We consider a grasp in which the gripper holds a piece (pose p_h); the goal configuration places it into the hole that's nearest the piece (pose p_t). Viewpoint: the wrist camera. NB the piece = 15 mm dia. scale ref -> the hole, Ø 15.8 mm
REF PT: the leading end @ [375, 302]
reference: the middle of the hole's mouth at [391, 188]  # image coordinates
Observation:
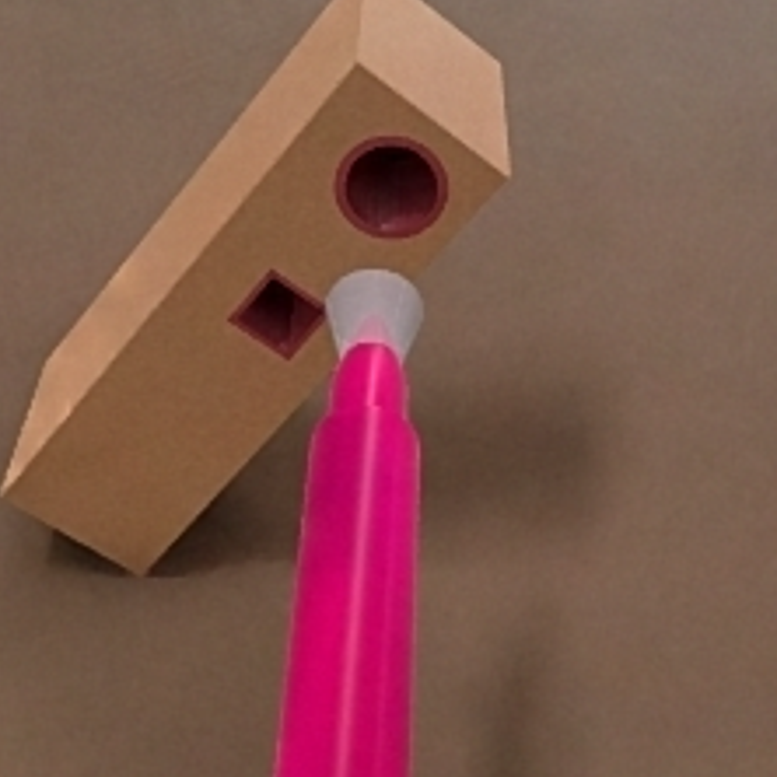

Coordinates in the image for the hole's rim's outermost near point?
[393, 145]
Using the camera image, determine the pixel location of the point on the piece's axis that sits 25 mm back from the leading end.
[368, 403]
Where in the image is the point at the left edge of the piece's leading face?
[329, 300]
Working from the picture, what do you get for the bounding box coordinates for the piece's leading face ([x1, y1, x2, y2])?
[329, 264, 420, 339]
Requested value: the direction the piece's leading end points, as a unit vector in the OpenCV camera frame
[0.00, -0.66, 0.75]
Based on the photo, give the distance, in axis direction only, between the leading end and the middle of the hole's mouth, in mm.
34 mm
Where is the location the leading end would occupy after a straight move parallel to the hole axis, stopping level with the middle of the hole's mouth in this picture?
[380, 200]
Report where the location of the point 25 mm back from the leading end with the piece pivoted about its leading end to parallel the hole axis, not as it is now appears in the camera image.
[370, 393]
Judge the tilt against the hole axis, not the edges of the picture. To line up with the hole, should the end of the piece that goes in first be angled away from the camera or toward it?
away
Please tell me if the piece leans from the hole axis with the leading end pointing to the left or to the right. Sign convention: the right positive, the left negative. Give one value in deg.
0
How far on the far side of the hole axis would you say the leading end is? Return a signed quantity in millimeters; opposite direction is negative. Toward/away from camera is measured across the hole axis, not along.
2
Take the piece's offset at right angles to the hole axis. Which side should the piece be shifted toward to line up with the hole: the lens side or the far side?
the lens side
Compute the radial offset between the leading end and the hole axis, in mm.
3 mm
